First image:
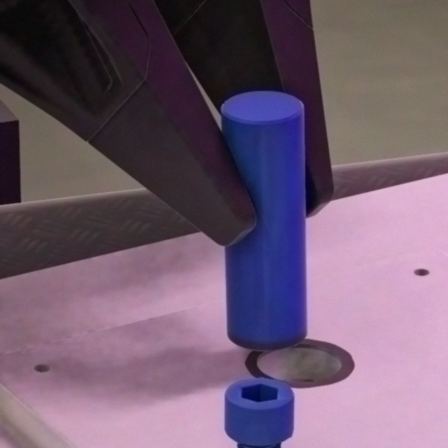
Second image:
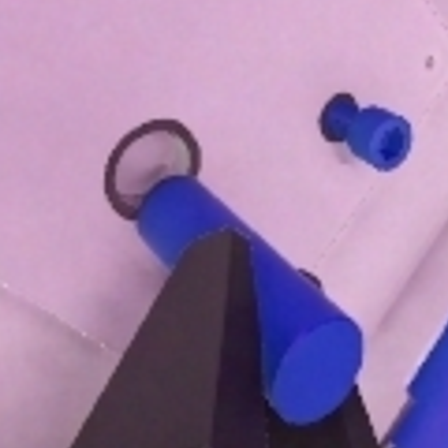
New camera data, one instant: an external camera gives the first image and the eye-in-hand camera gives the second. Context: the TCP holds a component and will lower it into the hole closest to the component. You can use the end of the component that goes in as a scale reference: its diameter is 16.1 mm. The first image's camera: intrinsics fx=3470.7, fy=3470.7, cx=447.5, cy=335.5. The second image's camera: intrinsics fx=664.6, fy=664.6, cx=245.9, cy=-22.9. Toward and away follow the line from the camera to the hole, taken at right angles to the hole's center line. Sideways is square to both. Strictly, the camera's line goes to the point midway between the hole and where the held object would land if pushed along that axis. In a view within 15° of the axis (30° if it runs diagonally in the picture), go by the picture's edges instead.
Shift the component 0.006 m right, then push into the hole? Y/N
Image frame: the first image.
Yes. It's already straight, so go ahead.
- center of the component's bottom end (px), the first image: [267, 334]
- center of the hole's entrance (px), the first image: [299, 362]
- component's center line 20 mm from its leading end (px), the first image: [265, 244]
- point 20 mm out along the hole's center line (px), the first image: [300, 273]
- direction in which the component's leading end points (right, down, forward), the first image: [-0.01, 0.89, 0.45]
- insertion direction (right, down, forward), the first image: [-0.03, 0.89, 0.45]
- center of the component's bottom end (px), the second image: [172, 211]
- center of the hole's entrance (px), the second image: [154, 171]
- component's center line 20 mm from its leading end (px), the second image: [219, 262]
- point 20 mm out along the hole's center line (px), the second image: [197, 212]
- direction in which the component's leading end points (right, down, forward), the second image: [-0.52, -0.16, 0.84]
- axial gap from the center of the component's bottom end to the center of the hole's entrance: 0.006 m
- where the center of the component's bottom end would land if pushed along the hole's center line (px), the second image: [159, 198]
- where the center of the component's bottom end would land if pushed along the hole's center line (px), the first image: [267, 362]
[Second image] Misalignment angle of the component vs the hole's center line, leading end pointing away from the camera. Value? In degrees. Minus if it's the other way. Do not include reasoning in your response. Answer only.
-1
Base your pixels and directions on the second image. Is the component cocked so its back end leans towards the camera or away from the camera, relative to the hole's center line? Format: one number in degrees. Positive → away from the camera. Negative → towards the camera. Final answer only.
1
